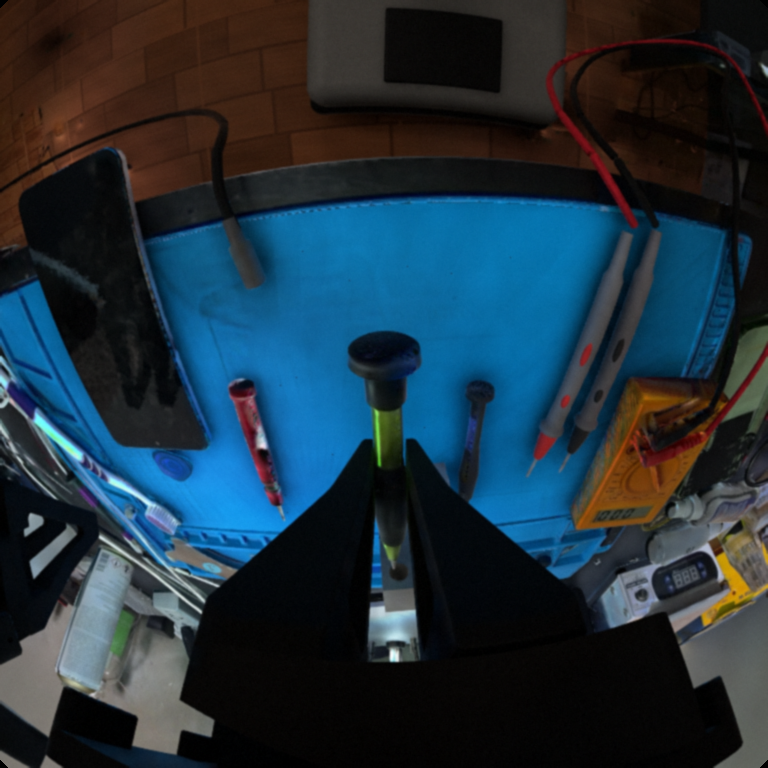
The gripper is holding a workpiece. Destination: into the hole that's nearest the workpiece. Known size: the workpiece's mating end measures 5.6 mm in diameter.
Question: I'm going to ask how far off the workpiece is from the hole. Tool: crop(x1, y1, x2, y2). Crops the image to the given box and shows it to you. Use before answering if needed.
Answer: crop(340, 510, 440, 610)
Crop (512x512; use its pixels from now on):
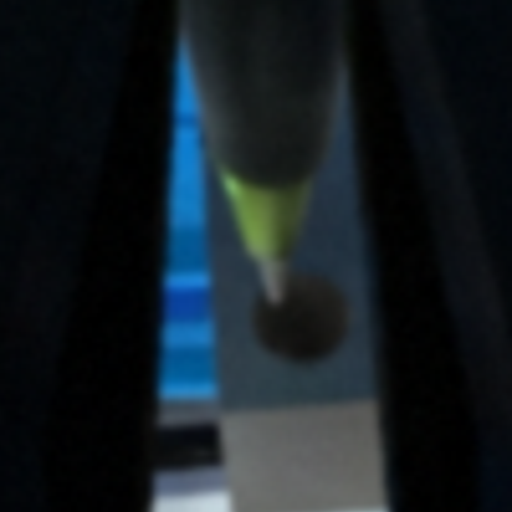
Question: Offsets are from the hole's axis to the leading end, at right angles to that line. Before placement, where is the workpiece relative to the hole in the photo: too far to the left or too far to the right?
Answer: It's too far to the left.
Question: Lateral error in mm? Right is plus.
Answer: -2.1 mm
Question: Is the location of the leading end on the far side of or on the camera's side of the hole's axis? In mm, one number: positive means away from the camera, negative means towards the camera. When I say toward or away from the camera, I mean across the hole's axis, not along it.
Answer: 0.5
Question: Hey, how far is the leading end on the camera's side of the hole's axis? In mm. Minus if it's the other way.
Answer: -0.5
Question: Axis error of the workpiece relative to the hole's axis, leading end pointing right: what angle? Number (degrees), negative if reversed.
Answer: 0
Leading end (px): (276, 298)
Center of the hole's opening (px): (301, 317)
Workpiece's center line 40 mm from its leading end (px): (264, 47)
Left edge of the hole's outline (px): (249, 319)
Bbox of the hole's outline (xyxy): [250, 273, 351, 362]
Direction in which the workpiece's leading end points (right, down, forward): [0.04, 0.82, 0.57]
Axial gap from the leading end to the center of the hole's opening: 3.2 mm
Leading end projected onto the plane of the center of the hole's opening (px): (277, 313)
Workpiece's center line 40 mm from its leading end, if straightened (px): (262, 54)
